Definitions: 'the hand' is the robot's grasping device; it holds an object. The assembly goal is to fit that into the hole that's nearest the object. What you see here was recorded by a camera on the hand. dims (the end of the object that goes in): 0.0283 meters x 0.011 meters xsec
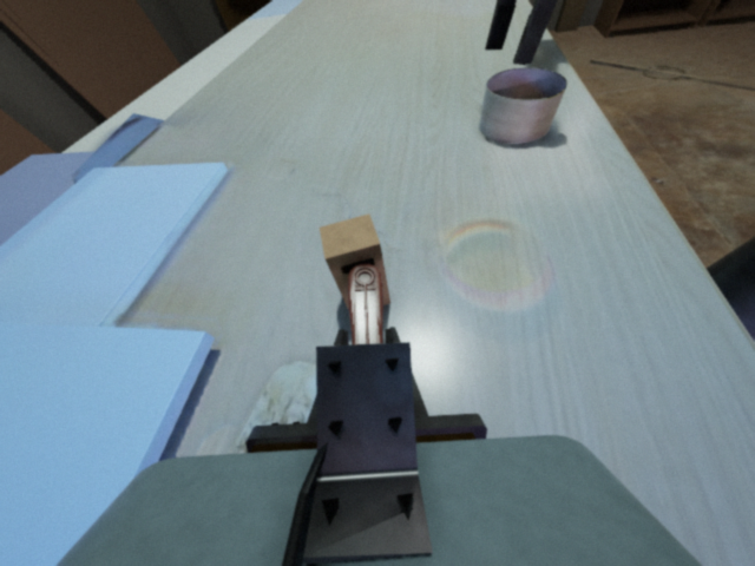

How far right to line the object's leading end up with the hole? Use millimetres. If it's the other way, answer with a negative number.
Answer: -5.4
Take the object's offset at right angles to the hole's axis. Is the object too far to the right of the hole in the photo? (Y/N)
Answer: Y
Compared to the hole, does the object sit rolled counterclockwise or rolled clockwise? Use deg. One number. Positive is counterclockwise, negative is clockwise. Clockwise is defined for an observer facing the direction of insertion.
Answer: -7
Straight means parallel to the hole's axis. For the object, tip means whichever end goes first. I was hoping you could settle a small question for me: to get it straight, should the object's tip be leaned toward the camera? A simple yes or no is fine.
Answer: No
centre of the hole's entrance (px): (358, 266)
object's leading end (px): (364, 265)
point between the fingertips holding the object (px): (367, 347)
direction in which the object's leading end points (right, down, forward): [-0.06, -0.86, 0.50]
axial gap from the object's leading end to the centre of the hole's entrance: 1.0 mm
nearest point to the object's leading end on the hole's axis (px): (358, 267)
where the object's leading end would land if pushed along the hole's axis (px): (364, 265)
